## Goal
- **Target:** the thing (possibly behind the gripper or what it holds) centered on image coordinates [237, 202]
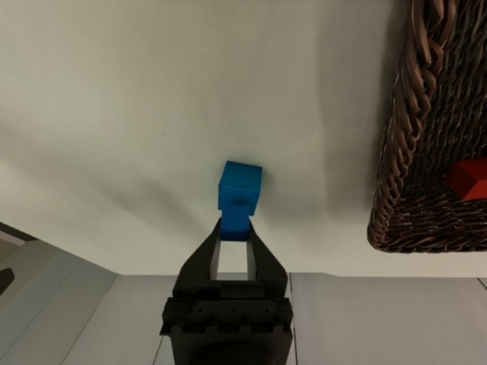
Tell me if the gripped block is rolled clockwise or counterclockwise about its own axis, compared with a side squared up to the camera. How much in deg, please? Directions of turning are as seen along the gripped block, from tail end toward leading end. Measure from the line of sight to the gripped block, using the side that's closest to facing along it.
2° clockwise
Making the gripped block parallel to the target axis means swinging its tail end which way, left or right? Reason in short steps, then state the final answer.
Leading end at (234, 212)
20 mm back along its center line: (234, 228)
If it were straight, that would be at (231, 227)
The difference has a component of 2.5 px right
At about 0.91 px/mm, that's 2.5 / 0.91 = 2.7 mm
Its tail end leans asin(2.7 / 20) = 8° that way, so its leading end points left
Final answer: Left
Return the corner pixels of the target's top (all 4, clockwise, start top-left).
(218, 185), (260, 192), (253, 216), (217, 210)
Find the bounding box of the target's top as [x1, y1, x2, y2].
[217, 185, 260, 216]
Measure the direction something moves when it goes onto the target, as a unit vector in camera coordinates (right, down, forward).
[0.13, -0.68, 0.72]
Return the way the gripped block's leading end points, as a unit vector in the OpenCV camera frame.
[-0.01, -0.69, 0.72]
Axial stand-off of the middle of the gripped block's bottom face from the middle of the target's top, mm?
18.1 mm
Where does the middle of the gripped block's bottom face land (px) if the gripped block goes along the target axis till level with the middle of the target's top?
(237, 201)
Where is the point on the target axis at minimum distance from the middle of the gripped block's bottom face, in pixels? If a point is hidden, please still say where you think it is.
(234, 213)
